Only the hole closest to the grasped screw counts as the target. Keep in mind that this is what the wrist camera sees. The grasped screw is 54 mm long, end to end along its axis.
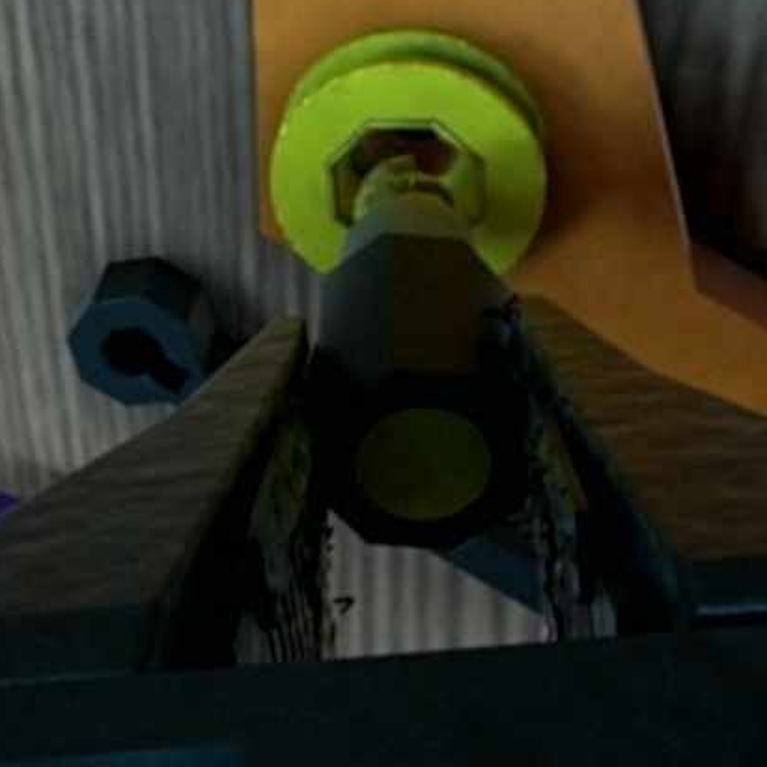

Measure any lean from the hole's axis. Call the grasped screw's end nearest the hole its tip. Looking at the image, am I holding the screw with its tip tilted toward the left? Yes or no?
Yes
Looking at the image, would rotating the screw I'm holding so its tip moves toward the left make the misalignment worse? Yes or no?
Yes
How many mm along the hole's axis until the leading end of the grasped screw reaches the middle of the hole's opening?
1 mm
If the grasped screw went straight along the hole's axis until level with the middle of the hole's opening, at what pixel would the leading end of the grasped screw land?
(404,191)
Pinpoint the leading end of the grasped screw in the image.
(404,196)
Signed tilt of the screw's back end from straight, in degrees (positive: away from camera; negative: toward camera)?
-3°
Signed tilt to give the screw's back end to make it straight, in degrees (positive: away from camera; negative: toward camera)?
+3°
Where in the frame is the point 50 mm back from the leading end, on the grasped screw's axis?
(421,442)
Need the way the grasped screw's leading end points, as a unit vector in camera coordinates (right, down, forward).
[0.01, -0.46, 0.89]
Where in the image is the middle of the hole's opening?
(406,191)
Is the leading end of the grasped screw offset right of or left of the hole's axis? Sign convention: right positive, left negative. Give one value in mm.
0
